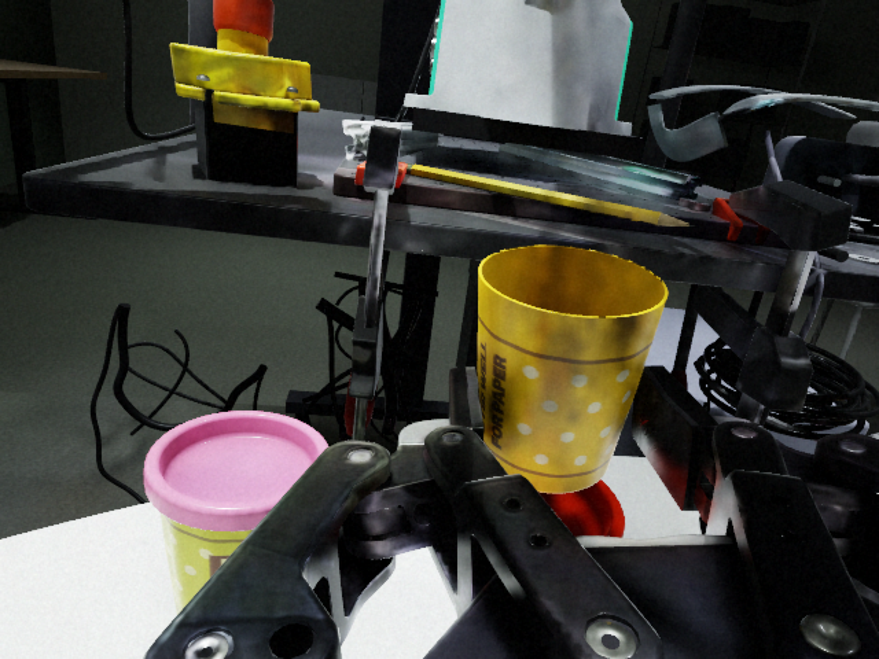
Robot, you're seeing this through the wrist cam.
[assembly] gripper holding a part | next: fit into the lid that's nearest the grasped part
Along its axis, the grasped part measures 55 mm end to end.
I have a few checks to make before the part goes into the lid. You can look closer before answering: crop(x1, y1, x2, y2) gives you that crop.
crop(350, 230, 740, 620)
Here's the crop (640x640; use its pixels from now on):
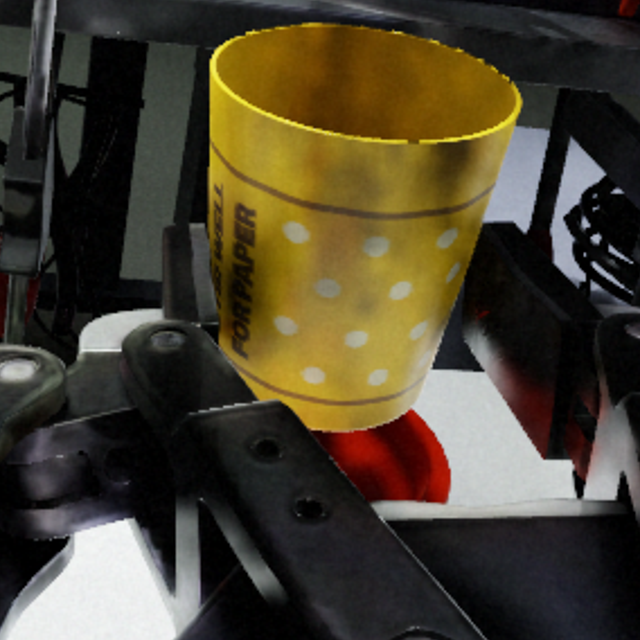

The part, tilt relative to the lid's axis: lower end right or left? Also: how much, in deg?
2 degrees right

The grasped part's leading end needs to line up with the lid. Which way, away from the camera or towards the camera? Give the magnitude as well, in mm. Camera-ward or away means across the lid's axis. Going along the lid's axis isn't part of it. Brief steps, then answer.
Lower end at (315, 363), lid at (304, 434)
Gap along the axis ≈ 9.9 mm
Pushed straight in, it lands at (305, 410)
Its miss has a component of 23.6 px away from the camera
Scale that way ≈ 3.22 px/mm
Offset = 23.6 / 3.22 = 7.3 mm
Final answer: 7.3 mm towards

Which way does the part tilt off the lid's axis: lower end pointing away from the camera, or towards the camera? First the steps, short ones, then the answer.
If it were straight, the part would be seen about 59° from end-on
It's seen about 52° from end-on
Its upper end leans 59 - 52 = 7° towards the camera, so its lower end points away from the camera
Final answer: away
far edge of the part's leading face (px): (328, 305)
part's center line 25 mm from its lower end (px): (335, 244)
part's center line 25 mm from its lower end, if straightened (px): (343, 237)
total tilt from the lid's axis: 7 degrees
